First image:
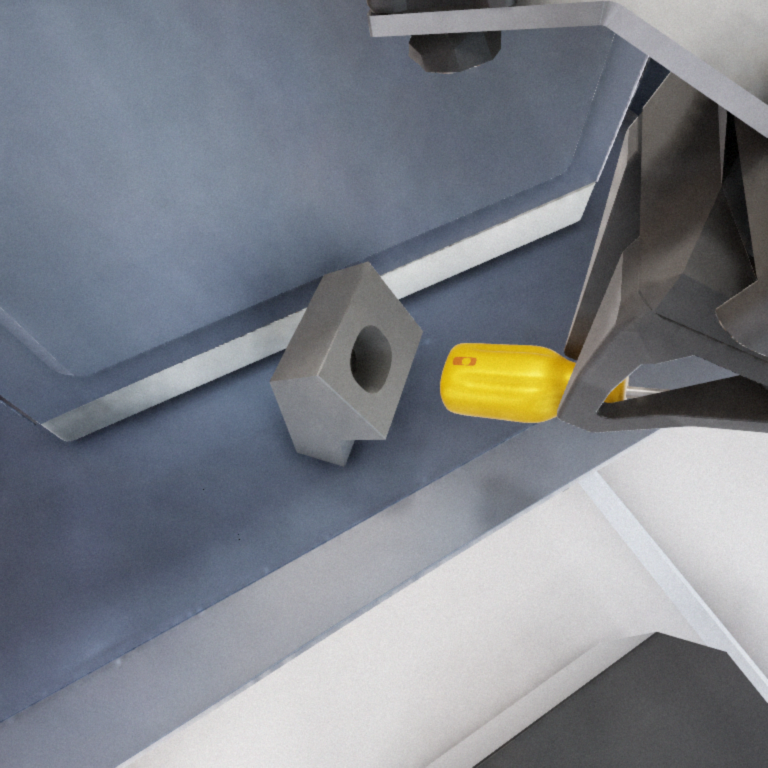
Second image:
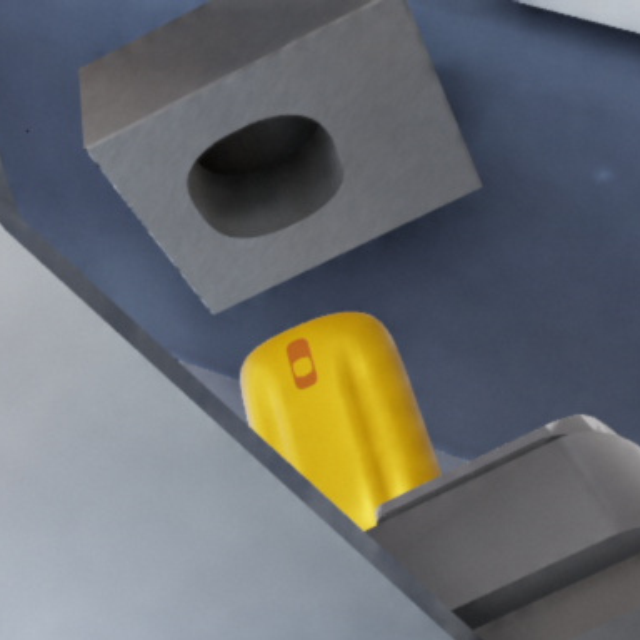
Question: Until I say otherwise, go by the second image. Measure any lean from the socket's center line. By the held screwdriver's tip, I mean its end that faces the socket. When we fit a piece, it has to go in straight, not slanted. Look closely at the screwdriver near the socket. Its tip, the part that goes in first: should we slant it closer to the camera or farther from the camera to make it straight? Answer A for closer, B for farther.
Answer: B
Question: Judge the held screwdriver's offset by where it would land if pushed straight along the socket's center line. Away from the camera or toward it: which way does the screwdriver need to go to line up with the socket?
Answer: toward
